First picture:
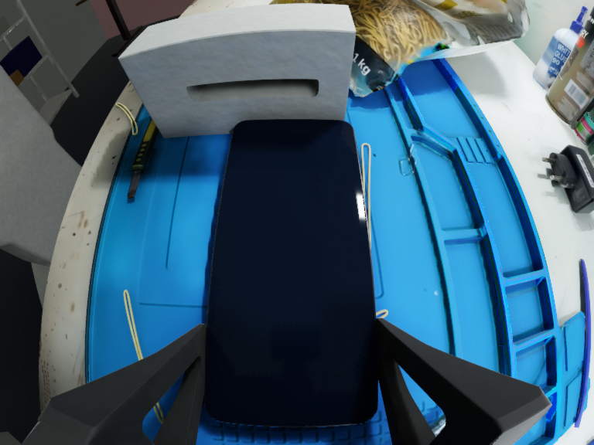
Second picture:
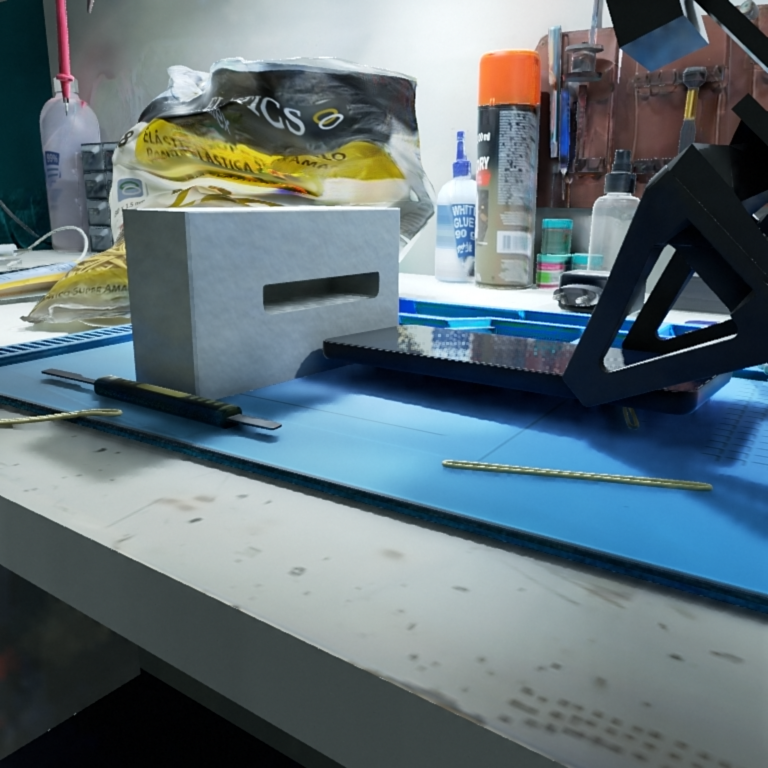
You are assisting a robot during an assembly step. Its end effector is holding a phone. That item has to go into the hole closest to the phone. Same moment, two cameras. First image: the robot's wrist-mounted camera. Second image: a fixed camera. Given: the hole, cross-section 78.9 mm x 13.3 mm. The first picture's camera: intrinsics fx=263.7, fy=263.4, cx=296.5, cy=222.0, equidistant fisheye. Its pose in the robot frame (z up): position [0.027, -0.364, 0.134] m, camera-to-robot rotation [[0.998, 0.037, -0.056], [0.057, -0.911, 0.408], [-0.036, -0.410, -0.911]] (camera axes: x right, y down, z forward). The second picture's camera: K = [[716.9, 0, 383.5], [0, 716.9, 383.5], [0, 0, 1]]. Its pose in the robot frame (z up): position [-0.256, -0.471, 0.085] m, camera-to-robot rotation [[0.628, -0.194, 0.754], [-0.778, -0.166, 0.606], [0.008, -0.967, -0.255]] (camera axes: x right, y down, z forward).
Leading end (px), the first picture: [293, 122]
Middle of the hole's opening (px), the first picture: [250, 89]
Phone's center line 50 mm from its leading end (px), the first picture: [292, 188]
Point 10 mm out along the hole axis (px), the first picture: [246, 99]
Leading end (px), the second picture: [363, 339]
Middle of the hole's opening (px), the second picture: [326, 291]
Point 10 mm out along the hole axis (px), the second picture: [342, 293]
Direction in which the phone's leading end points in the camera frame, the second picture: [-0.81, -0.14, 0.57]
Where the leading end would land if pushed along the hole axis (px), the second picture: [360, 338]
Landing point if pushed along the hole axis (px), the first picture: [293, 120]
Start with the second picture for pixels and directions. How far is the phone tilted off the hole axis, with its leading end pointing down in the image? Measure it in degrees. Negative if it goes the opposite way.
+1.4
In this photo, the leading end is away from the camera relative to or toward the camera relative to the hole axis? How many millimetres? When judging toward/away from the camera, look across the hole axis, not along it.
Away, 29.3 mm
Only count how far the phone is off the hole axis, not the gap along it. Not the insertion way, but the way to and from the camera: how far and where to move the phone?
29.3 mm closer to the camera
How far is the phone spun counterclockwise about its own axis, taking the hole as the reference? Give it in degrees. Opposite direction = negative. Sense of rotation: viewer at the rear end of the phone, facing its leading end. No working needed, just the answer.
-2.0
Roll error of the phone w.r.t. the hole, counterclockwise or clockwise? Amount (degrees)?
Clockwise, 2.0 degrees
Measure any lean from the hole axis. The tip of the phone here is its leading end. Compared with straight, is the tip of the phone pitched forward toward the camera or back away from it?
The tip is pitched forward toward the camera.
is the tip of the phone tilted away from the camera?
no
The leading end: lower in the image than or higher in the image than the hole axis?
Lower
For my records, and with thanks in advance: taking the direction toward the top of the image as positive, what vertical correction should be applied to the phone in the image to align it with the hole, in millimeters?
+20.1 mm
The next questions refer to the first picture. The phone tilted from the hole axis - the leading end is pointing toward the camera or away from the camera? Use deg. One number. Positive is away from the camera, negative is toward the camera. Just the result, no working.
+1.4
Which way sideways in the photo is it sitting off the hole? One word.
right
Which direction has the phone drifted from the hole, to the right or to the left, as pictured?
It has drifted to the right.
